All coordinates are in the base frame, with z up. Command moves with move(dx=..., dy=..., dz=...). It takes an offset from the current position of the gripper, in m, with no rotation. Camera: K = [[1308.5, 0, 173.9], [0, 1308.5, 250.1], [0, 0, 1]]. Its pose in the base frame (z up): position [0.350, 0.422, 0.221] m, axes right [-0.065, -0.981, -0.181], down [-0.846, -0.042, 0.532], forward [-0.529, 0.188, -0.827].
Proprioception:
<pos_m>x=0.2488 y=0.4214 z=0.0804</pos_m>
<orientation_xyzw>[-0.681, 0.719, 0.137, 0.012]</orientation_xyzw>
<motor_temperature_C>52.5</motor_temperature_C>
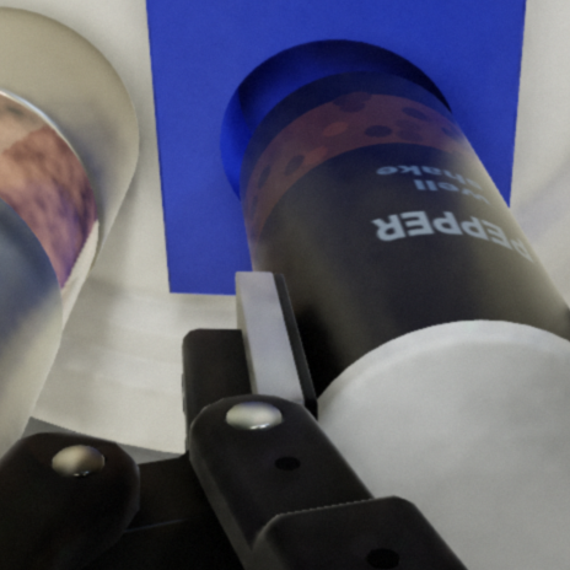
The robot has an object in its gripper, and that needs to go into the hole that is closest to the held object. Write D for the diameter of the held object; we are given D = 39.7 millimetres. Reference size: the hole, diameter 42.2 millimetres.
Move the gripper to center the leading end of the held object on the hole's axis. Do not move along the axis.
move(dx=0.0016, dy=0.0033, dz=0.0000)
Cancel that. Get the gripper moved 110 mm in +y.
move(dx=0.0000, dy=0.1100, dz=0.0000)
